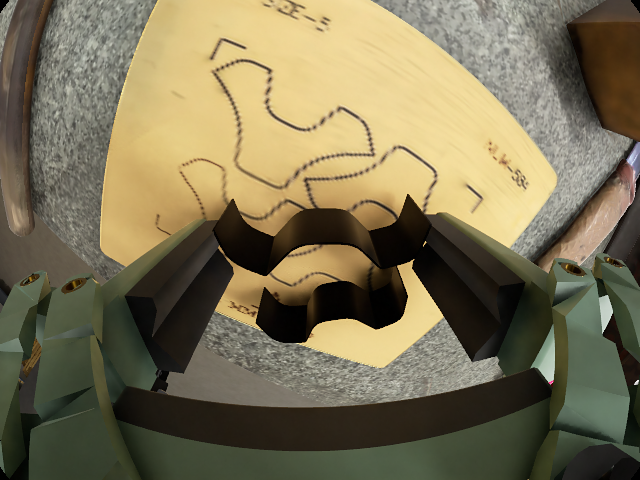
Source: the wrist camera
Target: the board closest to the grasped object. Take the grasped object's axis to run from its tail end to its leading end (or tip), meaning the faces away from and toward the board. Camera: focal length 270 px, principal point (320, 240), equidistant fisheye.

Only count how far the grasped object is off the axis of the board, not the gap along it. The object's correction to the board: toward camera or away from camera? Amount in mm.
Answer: Away from camera, 1 mm.

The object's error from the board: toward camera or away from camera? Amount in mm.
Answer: Toward camera, 1 mm.

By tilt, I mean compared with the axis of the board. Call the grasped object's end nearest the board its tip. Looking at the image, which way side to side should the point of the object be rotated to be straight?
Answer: Right

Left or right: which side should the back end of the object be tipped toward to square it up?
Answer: Left

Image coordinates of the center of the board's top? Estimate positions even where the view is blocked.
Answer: (315, 209)

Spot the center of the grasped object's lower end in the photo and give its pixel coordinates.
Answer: (321, 216)

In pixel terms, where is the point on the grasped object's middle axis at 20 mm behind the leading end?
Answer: (323, 244)

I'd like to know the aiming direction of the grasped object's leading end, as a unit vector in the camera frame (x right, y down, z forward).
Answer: [-0.02, -0.53, 0.85]
